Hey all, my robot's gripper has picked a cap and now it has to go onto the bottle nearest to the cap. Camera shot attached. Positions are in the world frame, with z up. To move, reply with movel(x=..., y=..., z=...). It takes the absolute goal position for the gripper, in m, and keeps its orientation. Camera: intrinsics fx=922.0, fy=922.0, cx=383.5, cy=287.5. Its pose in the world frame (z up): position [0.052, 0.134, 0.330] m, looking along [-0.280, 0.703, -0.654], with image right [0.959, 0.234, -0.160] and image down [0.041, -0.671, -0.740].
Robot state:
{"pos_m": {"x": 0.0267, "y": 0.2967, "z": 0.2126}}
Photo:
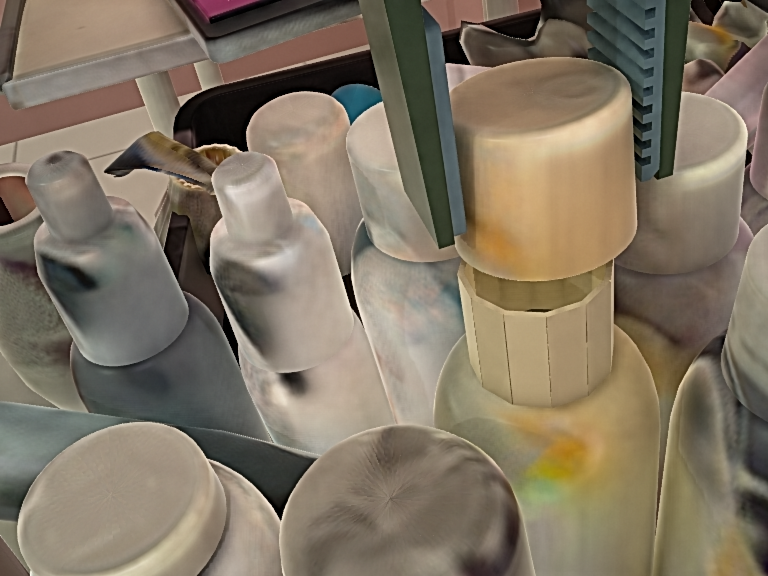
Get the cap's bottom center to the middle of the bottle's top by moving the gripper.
movel(x=0.0252, y=0.2904, z=0.2083)
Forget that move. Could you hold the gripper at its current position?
movel(x=0.0267, y=0.2967, z=0.2126)
